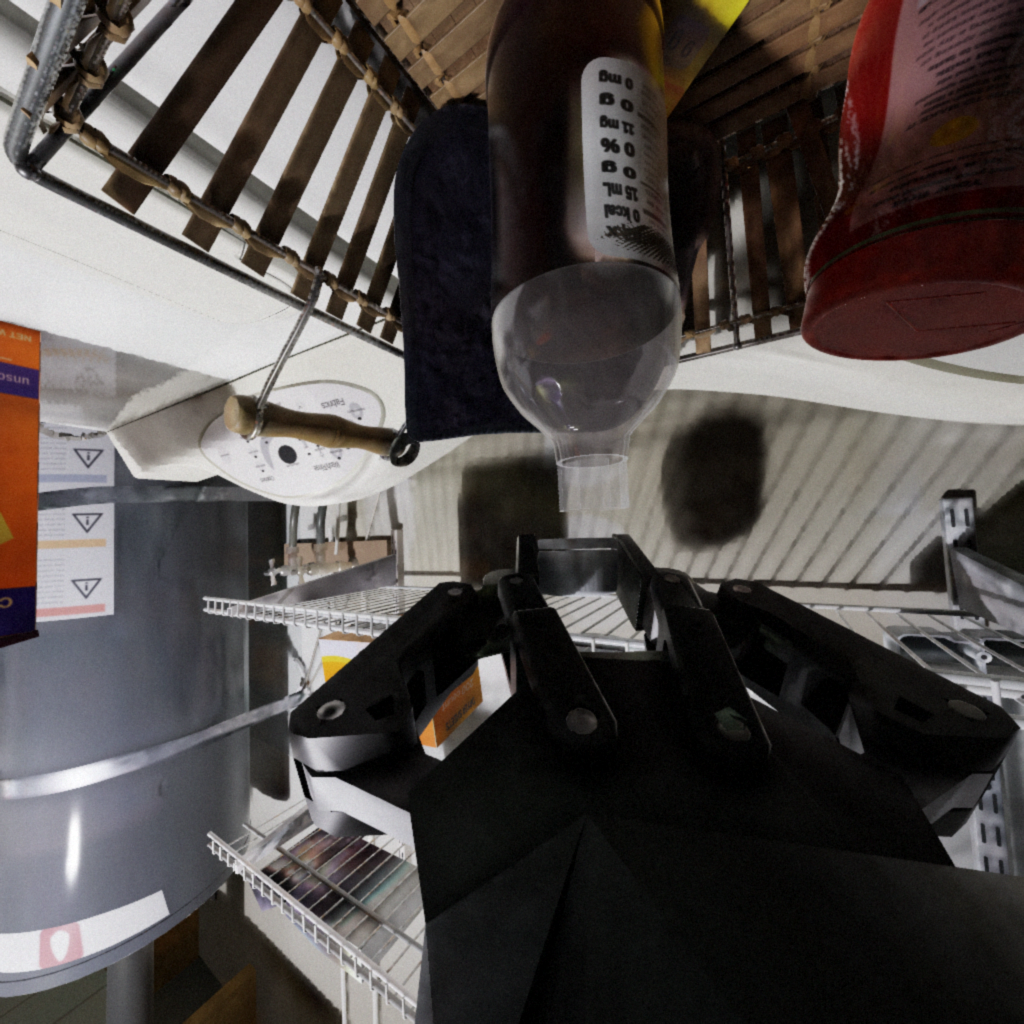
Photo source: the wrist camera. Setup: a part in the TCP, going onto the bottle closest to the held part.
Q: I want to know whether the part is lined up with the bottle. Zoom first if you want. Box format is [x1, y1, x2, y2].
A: [500, 440, 660, 600]
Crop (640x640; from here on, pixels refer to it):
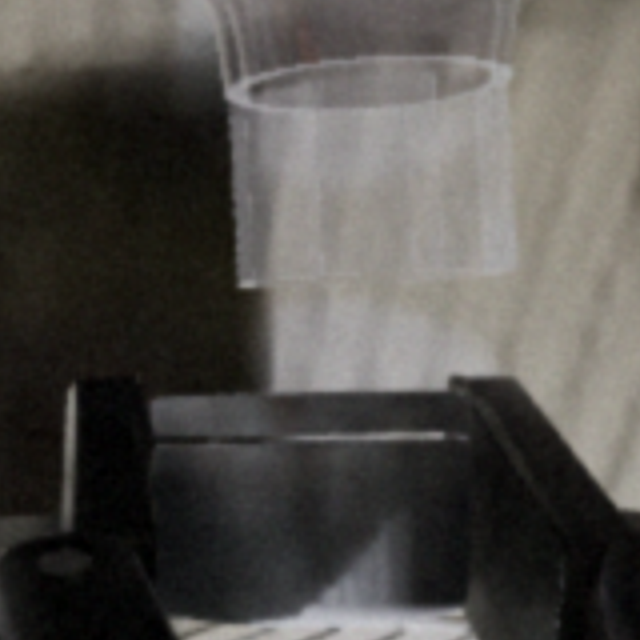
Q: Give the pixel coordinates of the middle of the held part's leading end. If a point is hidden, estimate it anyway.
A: (308, 395)
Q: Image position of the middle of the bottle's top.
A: (373, 279)
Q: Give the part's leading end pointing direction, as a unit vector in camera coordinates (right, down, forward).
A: [-0.02, -1.00, 0.09]
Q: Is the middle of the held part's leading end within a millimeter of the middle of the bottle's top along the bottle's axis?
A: no
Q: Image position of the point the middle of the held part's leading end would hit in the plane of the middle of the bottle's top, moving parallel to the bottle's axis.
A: (303, 286)
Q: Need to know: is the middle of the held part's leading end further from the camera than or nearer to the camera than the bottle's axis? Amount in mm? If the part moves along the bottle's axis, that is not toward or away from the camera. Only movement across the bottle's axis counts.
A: Can't tell exactly from this view: probably between 17 mm nearer and 12 mm further. I'd look again from closer, or from another side.
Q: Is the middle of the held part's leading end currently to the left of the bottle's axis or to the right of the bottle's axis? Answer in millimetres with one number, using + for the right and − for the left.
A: -7
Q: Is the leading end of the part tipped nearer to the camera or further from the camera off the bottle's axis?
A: further
